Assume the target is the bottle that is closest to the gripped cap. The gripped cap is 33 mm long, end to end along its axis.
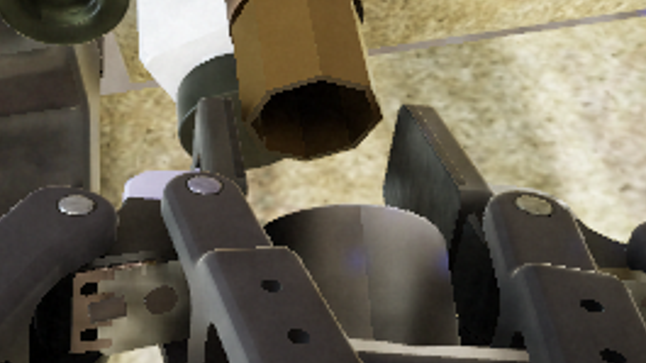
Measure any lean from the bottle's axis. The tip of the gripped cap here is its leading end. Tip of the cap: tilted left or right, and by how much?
Right by 5°
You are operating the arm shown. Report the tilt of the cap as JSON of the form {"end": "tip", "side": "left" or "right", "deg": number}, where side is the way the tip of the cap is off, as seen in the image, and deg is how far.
{"end": "tip", "side": "right", "deg": 5}
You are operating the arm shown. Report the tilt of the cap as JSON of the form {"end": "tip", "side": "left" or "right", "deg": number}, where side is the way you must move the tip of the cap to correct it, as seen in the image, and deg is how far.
{"end": "tip", "side": "left", "deg": 5}
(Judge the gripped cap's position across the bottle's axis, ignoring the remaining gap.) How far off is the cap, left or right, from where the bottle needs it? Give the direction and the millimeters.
1 mm right
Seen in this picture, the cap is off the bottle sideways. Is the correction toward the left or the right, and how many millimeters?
Toward the left, 1 mm
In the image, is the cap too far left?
No
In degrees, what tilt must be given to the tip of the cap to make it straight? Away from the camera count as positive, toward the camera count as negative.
+5°
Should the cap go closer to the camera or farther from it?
Farther
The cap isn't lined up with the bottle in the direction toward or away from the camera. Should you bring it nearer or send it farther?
Farther
